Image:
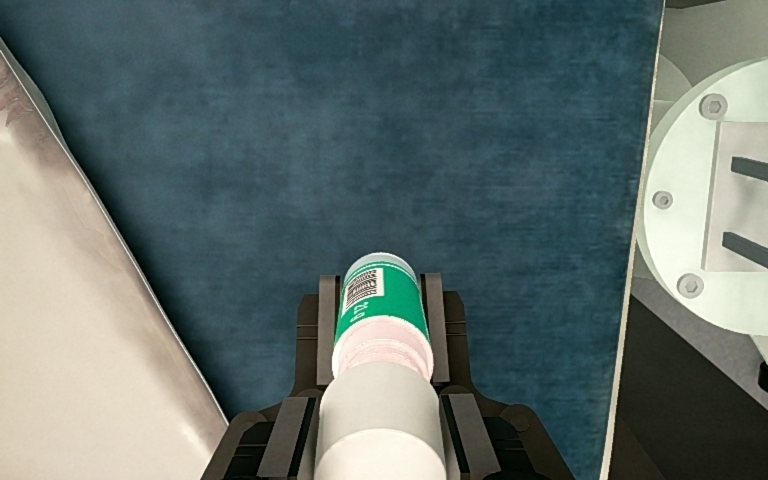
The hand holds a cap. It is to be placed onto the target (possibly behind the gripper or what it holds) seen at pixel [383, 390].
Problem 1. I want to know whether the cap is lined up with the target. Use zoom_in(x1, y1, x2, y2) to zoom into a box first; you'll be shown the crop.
zoom_in(310, 290, 500, 480)
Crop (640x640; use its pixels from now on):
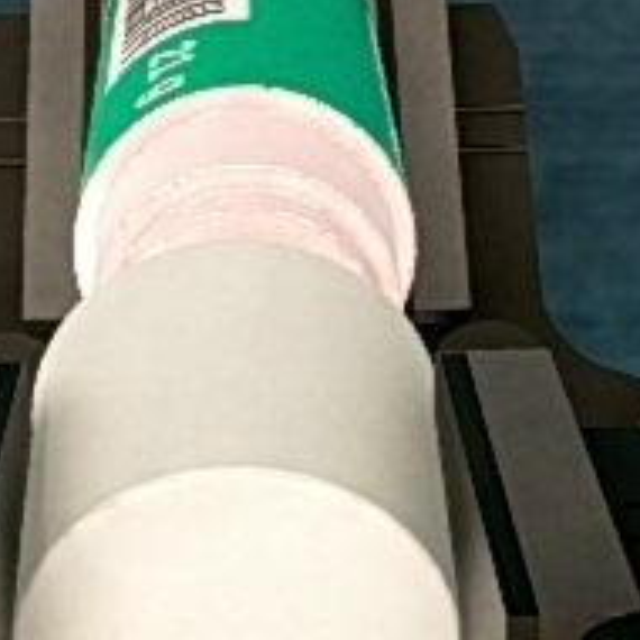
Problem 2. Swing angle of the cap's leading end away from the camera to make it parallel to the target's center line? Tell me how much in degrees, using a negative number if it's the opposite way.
9
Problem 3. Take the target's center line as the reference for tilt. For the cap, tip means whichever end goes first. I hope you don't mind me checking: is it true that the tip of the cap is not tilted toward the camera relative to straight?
No
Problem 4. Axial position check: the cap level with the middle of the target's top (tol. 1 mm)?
no
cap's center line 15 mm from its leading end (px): (236, 560)
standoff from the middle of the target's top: 12.4 mm
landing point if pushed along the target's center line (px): (233, 335)
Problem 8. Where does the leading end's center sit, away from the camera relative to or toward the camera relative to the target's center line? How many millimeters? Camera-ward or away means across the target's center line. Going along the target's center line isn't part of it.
toward, 0.3 mm
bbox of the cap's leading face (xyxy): [33, 237, 439, 580]
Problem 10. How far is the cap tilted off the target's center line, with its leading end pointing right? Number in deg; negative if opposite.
1
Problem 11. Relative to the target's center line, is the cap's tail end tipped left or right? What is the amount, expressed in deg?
left, 1°
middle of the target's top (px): (247, 338)
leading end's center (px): (236, 414)
